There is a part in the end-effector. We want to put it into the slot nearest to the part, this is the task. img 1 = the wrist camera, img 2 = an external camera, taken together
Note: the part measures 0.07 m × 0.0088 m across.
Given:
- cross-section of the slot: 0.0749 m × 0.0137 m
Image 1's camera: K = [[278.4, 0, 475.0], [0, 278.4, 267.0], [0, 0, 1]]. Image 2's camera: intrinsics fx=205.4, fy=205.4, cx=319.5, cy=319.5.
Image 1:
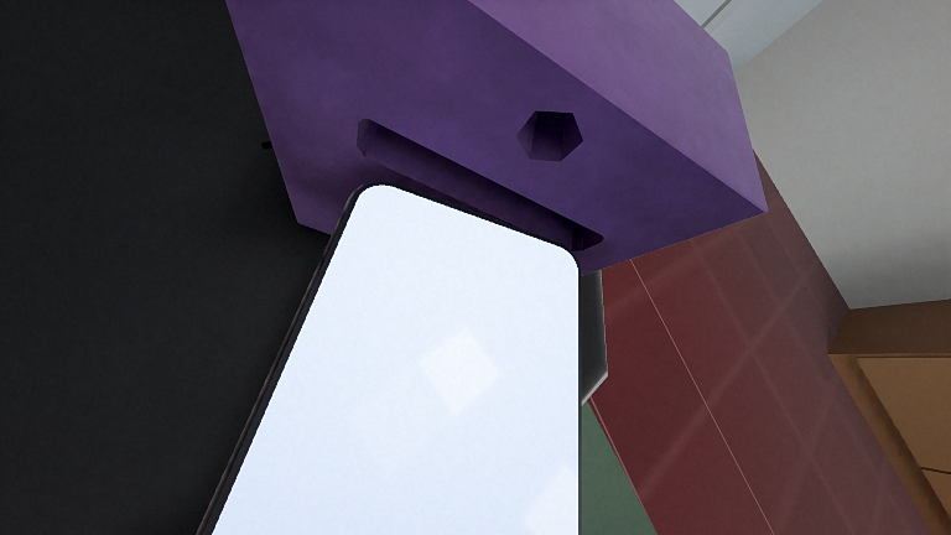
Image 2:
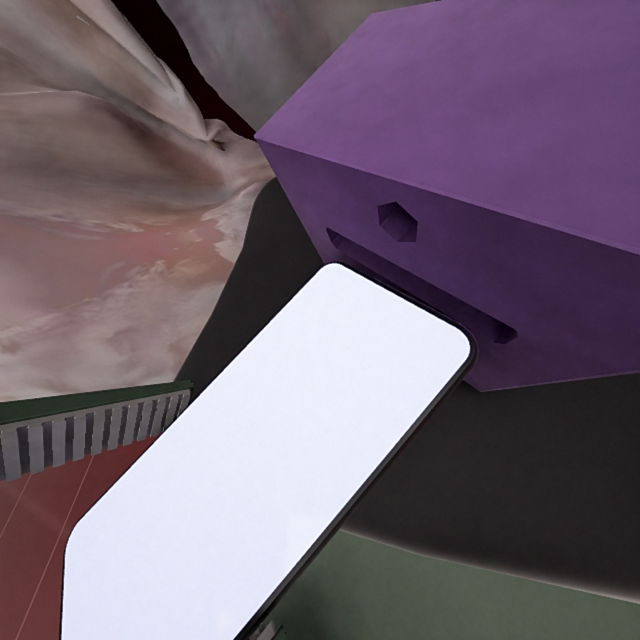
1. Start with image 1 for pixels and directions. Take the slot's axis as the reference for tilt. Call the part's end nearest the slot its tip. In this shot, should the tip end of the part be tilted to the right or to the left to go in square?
It should be tilted to the right.

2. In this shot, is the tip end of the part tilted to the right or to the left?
It's tilted to the left.

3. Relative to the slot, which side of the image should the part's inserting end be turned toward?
Right

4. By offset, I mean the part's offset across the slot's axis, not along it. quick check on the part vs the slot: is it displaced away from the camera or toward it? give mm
away from the camera, 7 mm

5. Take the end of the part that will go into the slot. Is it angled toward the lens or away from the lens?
Away from the lens

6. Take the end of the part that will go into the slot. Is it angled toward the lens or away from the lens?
Away from the lens

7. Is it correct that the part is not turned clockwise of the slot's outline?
Yes

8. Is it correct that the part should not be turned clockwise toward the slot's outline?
No

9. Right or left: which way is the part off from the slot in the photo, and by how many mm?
Left, 2 mm
